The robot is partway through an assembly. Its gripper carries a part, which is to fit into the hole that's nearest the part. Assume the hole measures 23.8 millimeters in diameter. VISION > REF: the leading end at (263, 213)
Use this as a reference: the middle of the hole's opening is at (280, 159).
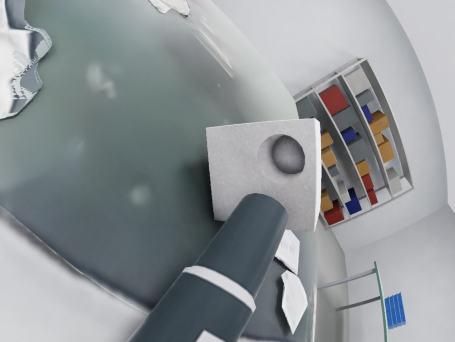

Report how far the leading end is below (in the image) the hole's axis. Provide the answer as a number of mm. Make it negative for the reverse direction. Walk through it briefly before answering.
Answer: Leading end at (263, 213), hole at (280, 159)
Gap along the axis ≈ 26.5 mm
Pushed straight in, it lands at (281, 194)
Its miss has a component of 34.6 px toward the bottom of the picture
Scale that way ≈ 2.02 px/mm
Offset = 34.6 / 2.02 = 17.1 mm
Final answer: 17.1
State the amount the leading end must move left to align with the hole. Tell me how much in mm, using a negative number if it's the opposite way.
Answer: 1.6
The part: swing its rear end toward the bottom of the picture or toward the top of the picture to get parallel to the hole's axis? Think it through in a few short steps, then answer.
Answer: Leading end at (263, 213)
30 mm back along its center line: (224, 281)
If it were straight, that would be at (222, 255)
The difference has a component of 31.7 px toward the bottom of the picture
At about 2.71 px/mm, that's 31.7 / 2.71 = 11.7 mm
Its rear end leans asin(11.7 / 30) = 23° that way, so its leading end points toward the top of the picture
Final answer: Up
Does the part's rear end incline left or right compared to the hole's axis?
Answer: Left
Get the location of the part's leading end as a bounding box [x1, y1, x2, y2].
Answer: [239, 193, 288, 231]
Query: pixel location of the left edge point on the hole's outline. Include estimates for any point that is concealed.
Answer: (257, 157)
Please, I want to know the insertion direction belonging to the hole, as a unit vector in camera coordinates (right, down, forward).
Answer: [0.49, -0.18, 0.85]
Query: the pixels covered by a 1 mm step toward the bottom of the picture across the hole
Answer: 2.1
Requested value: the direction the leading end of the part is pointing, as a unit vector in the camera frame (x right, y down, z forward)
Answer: [0.48, -0.54, 0.69]
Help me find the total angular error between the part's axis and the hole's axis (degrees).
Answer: 23
